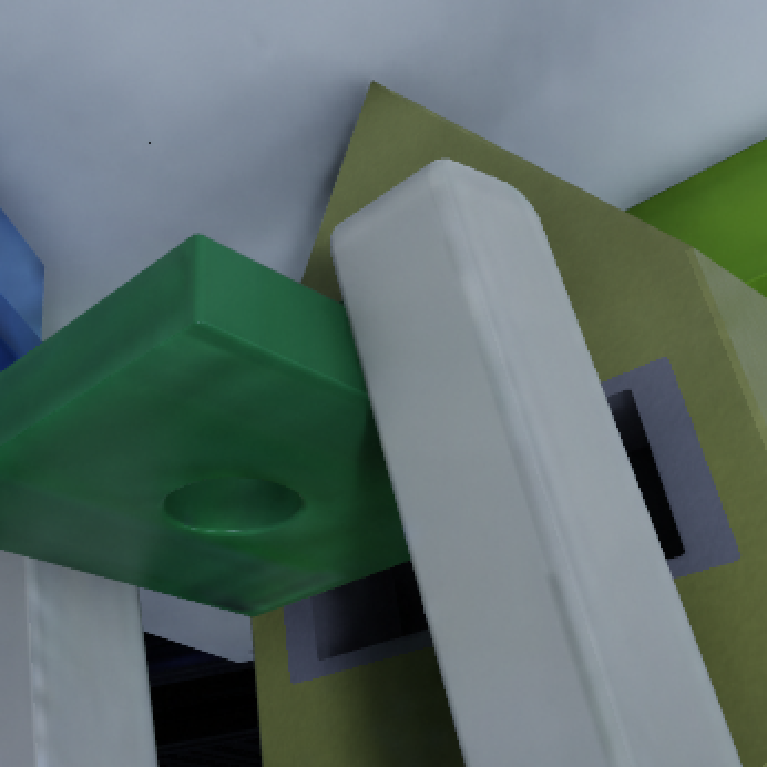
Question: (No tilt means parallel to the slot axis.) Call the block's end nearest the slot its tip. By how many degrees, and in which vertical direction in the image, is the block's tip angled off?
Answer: 3° down
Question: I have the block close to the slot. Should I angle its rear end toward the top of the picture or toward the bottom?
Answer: Bottom
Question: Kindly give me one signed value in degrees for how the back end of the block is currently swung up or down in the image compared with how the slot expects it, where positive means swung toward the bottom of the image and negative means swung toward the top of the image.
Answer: -3°
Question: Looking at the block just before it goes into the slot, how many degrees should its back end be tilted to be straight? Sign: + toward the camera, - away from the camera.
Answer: +4°
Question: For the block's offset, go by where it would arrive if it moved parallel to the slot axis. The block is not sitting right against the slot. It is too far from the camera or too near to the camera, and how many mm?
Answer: Too far from the camera, by 4 mm.
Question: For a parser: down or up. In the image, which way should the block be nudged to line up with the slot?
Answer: down
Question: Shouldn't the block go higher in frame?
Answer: No
